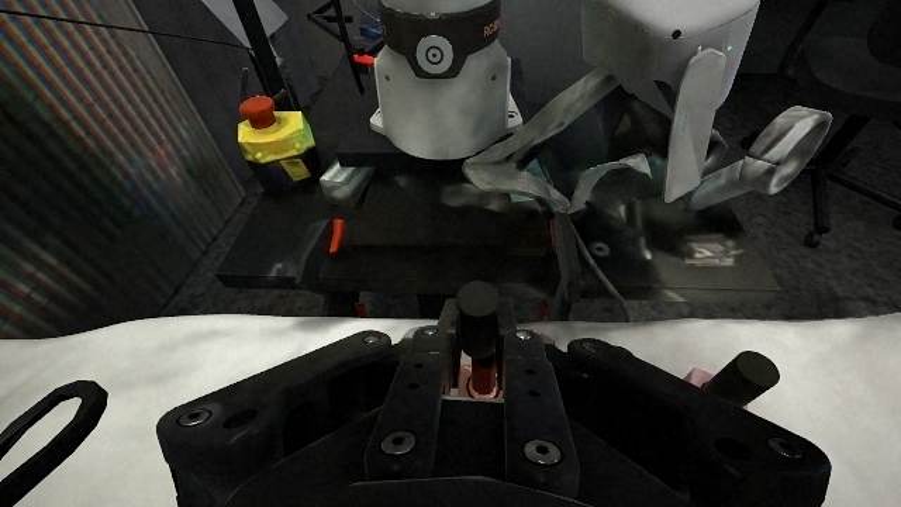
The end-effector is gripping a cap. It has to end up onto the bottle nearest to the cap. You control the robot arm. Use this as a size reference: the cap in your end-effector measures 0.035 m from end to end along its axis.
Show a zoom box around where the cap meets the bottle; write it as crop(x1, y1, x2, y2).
crop(400, 250, 550, 400)
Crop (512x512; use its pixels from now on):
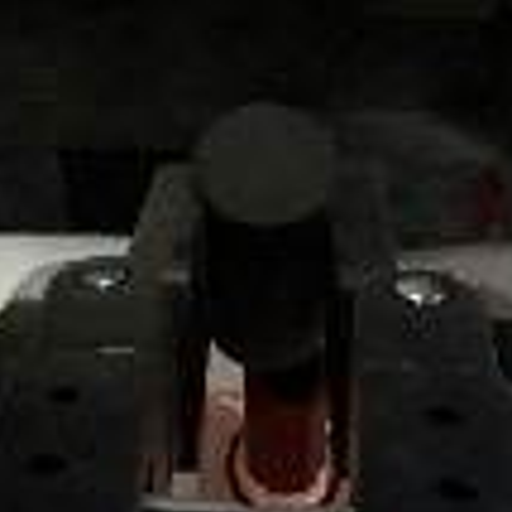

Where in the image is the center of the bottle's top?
[287, 372]

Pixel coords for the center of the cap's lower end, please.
[266, 312]

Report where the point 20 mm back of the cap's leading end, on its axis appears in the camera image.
[265, 231]

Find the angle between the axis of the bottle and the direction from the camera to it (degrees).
26°

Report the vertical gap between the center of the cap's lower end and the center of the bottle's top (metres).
0.0130 m

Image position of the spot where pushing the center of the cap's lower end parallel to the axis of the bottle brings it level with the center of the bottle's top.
[265, 357]

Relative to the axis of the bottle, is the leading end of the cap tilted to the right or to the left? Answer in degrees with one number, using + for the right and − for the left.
0

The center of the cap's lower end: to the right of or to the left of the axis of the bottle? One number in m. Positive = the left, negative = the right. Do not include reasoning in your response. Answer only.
+0.0031

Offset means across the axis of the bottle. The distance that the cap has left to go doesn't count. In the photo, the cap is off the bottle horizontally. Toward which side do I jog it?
The right side

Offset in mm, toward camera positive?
-2.1 mm

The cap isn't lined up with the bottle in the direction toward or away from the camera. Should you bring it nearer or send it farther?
Nearer
